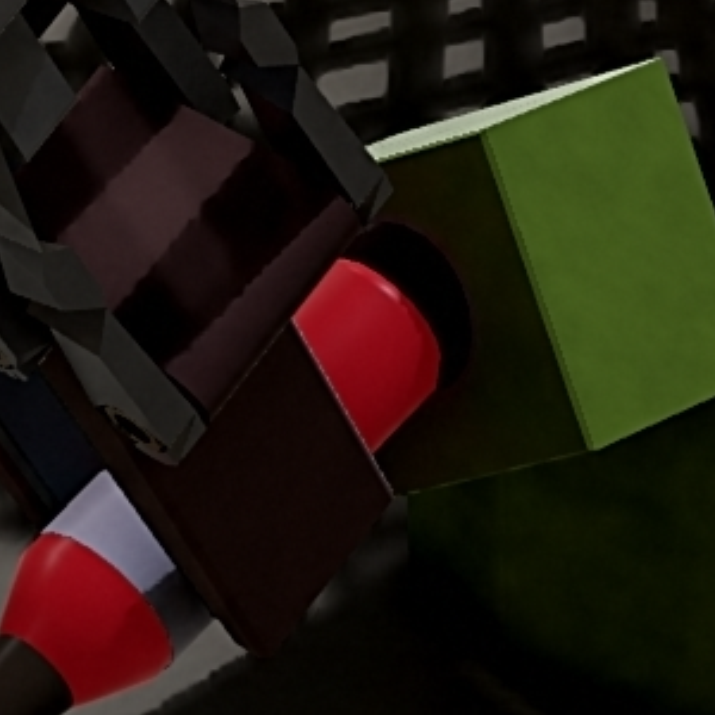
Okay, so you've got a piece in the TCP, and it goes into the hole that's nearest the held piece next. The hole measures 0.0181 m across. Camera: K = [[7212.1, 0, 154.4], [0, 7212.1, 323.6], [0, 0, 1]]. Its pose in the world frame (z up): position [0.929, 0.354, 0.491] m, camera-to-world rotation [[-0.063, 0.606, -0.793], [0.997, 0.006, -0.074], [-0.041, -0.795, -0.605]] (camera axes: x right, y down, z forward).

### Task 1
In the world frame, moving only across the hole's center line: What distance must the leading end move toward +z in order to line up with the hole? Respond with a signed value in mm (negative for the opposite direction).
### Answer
-0.6

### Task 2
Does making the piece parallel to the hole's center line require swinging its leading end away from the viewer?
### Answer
yes

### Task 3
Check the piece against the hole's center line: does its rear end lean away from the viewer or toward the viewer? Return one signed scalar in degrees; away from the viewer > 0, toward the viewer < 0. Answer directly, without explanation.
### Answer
18

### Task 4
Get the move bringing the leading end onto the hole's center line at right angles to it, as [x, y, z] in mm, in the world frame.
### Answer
[-0.1, -0.4, -0.6]

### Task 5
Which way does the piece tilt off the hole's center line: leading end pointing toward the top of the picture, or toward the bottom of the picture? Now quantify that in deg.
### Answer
up, 21°

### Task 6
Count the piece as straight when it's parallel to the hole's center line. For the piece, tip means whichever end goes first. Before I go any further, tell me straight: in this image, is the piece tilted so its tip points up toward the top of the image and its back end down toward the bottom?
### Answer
Yes

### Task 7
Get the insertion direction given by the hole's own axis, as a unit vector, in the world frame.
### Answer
[-0.75, 0.63, -0.21]

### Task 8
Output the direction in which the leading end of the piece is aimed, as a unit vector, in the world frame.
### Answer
[-0.74, 0.62, 0.26]

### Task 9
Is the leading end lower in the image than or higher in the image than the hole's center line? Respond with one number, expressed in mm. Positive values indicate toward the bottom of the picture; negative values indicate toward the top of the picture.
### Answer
-0.2

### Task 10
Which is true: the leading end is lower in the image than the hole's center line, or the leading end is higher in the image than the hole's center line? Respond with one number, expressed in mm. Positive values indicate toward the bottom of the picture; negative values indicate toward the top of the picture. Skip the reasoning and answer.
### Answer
-0.2
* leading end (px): (381, 316)
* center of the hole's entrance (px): (401, 310)
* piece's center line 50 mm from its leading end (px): (48, 657)
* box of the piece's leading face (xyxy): [316, 252, 447, 380]
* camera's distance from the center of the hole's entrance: 71.3 cm
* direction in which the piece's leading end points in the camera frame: [0.65, -0.65, 0.39]
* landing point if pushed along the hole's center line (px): (404, 307)
